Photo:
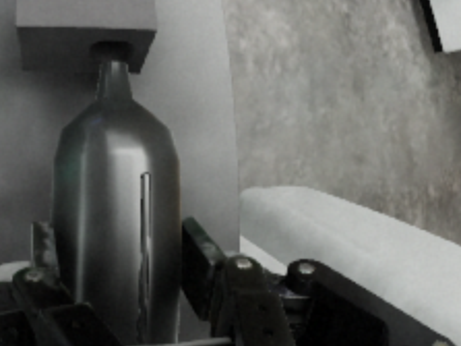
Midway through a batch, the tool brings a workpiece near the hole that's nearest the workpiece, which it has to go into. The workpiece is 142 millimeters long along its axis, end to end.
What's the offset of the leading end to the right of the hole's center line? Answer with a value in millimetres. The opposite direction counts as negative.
0.3
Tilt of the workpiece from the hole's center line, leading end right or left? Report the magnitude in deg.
Right, 1 degree
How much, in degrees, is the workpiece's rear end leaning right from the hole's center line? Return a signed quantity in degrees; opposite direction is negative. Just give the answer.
-1
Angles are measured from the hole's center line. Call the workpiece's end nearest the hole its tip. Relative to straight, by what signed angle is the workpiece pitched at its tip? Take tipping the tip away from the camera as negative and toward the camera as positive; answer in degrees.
+9°
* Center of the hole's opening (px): (112, 51)
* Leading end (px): (113, 65)
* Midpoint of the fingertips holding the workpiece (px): (111, 242)
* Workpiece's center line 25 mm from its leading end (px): (114, 131)
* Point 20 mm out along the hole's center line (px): (114, 100)
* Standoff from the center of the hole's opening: 5.8 mm
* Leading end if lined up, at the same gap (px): (112, 65)
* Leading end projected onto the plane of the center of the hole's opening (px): (112, 51)
